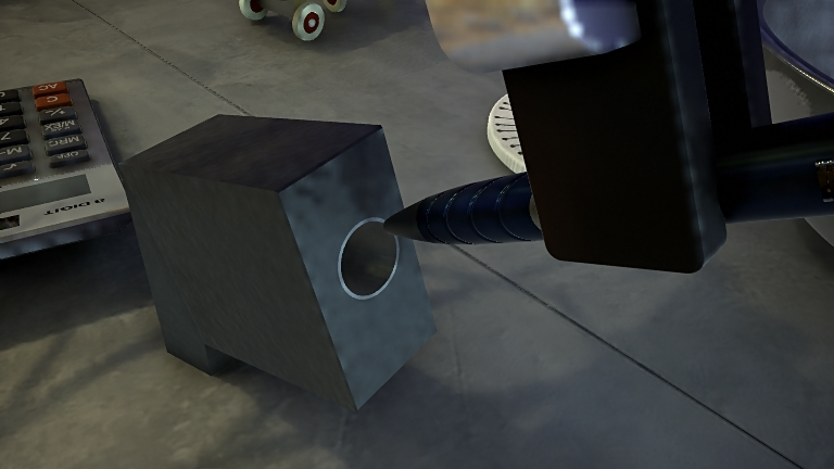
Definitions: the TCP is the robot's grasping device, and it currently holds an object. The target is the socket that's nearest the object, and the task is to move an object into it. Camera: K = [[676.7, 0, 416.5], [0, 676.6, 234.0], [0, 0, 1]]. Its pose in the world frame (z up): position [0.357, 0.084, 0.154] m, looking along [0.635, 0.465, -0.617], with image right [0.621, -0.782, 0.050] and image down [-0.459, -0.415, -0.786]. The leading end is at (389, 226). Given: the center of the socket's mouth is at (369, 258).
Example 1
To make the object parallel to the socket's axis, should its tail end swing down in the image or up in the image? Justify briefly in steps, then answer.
Leading end at (389, 226)
50 mm back along its center line: (600, 196)
If it were straight, that would be at (632, 273)
The difference has a component of 64.3 px up in the image
At about 6.87 px/mm, that's 64.3 / 6.87 = 9.4 mm
Its tail end leans asin(9.4 / 50) = 11° that way, so its leading end points down in the image
So: Down
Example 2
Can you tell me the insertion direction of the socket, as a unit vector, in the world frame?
[0.00, 0.95, -0.31]
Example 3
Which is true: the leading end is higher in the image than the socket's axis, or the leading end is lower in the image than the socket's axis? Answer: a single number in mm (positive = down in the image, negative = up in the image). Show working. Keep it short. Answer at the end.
Leading end at (389, 226), socket at (369, 258)
Gap along the axis ≈ 8.1 mm
Pushed straight in, it lands at (360, 220)
Its miss has a component of 35.1 px up in the image
Scale that way ≈ 4.81 px/mm
Offset = 35.1 / 4.81 = 7.3 mm
So: -7.3
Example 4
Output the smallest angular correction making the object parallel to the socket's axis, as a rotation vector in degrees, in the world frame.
[17, 1, 4]
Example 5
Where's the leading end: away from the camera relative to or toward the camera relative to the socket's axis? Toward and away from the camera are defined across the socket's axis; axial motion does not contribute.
Toward
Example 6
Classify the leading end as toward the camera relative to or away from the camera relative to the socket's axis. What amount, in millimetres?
Toward, 5.3 mm
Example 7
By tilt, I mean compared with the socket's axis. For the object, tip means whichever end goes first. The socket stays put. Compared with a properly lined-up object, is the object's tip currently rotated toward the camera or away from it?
The tip is rotated 14° away from the camera.
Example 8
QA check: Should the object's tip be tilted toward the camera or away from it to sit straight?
The tip should be tilted 14° toward the camera.
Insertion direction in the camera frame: [-0.76, -0.15, 0.63]
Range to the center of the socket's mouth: 14.3 cm
